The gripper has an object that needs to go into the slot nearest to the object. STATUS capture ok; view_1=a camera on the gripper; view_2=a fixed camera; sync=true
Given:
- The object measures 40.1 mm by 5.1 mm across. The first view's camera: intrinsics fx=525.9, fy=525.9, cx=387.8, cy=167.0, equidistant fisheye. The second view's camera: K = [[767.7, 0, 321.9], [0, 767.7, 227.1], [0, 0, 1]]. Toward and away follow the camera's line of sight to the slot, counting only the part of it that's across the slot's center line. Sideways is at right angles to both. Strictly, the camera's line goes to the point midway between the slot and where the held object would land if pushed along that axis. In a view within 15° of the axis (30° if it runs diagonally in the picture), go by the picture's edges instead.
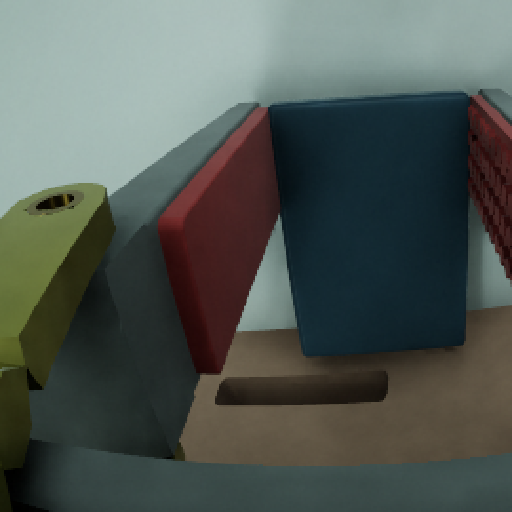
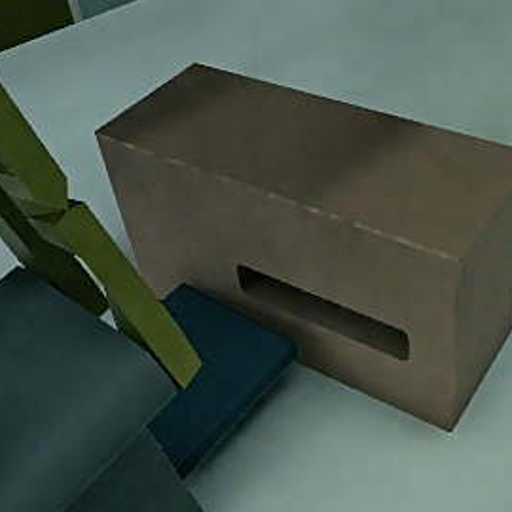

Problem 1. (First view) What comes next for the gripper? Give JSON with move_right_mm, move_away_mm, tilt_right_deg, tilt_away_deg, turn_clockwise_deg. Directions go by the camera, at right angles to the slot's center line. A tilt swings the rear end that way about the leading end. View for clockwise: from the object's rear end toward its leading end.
{"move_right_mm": -23.3, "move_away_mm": -0.8, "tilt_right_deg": -10, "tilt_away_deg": -4, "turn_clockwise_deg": 7}
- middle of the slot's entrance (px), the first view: (298, 390)
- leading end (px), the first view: (383, 348)
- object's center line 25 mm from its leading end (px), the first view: (378, 262)
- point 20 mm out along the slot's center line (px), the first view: (272, 334)
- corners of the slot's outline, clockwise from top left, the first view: (222, 377), (389, 369), (387, 400), (212, 405)
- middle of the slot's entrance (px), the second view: (318, 310)
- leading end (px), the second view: (239, 314)
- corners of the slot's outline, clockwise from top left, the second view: (235, 262), (409, 333), (409, 363), (241, 292)
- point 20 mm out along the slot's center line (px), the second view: (265, 373)
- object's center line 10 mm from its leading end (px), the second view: (209, 343)
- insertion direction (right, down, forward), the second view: [0.54, -0.57, 0.62]
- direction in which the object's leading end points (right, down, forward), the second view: [0.63, -0.62, 0.46]
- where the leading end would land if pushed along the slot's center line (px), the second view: (247, 306)
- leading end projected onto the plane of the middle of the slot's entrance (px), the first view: (386, 357)
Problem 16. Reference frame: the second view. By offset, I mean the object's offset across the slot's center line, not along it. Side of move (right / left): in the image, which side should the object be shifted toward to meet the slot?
Right
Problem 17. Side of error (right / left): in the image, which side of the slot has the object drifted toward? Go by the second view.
Left
